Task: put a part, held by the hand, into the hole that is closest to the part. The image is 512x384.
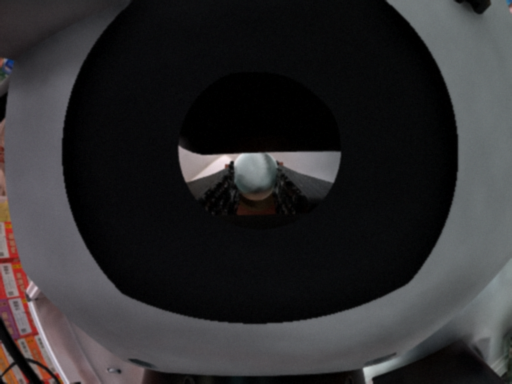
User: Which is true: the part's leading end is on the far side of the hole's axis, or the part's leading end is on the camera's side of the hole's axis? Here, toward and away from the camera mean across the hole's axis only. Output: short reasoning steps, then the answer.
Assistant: Leading end at (256, 181), hole at (256, 188)
Gap along the axis ≈ 6.6 mm
Pushed straight in, it lands at (256, 185)
Its miss has a component of 2.8 px away from the camera
Scale that way ≈ 1.43 px/mm
Offset = 2.8 / 1.43 = 2.0 mm
Final answer: far side
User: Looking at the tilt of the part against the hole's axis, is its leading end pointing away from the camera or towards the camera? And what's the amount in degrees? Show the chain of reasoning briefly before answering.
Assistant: Leading end at (256, 181)
20 mm back along its center line: (255, 173)
If it were straight, that would be at (255, 164)
The difference has a component of 7.9 px towards the camera
At about 1.64 px/mm, that's 7.9 / 1.64 = 4.8 mm
Its rear end leans asin(4.8 / 20) = 14° that way, so its leading end points away from the camera
Final answer: away, 14°
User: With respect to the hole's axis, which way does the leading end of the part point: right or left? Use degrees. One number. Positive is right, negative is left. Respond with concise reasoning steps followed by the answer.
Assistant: Leading end at (256, 181)
20 mm back along its center line: (255, 173)
If it were straight, that would be at (255, 164)
The difference has a component of 0.4 px left
At about 1.88 px/mm, that's 0.4 / 1.88 = 0.2 mm
Its rear end leans asin(0.2 / 20) = 1° that way, so its leading end points right
Final answer: 1
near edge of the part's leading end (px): (256, 200)
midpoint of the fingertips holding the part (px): (255, 174)
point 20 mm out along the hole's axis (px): (256, 173)
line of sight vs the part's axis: 12°
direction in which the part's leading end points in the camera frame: [0.02, 0.17, 0.99]
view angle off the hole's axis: 24°
